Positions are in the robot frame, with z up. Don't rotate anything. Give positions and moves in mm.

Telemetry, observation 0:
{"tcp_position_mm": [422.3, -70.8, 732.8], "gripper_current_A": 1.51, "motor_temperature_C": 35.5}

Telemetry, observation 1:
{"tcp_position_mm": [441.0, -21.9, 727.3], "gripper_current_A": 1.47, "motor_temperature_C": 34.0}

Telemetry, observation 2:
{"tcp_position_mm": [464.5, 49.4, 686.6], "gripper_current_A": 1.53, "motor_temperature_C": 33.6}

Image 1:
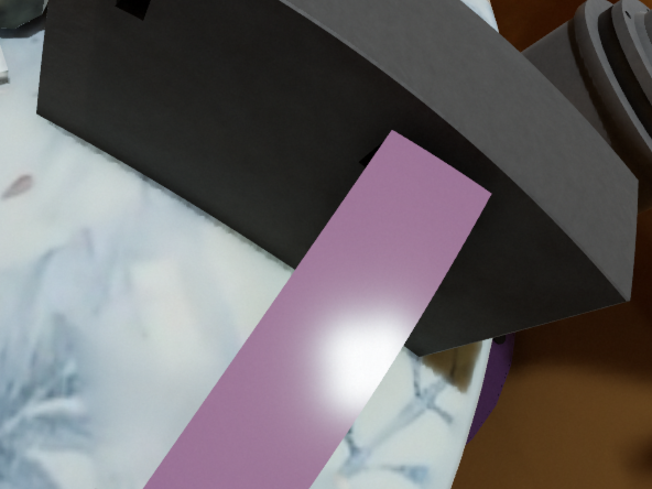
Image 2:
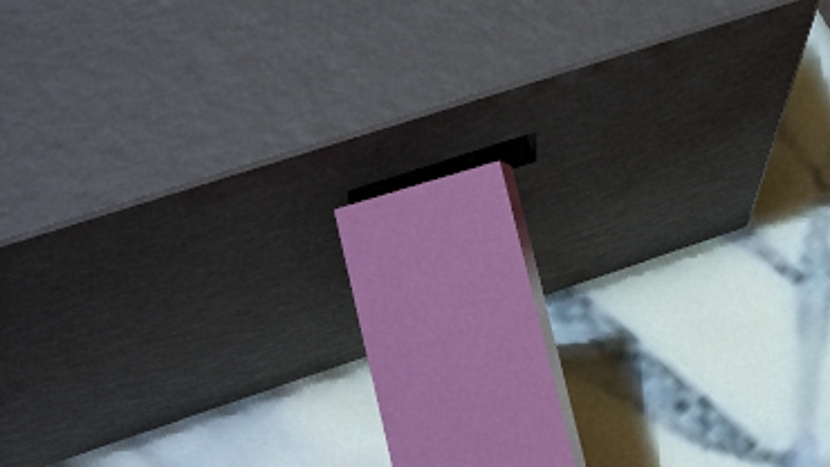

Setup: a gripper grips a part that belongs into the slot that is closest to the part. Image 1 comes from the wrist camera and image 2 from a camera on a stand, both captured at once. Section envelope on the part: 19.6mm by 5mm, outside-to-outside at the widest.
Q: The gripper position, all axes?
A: [464.5, 49.4, 686.6]

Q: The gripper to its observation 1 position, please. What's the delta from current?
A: [-23.5, -71.3, 40.7]
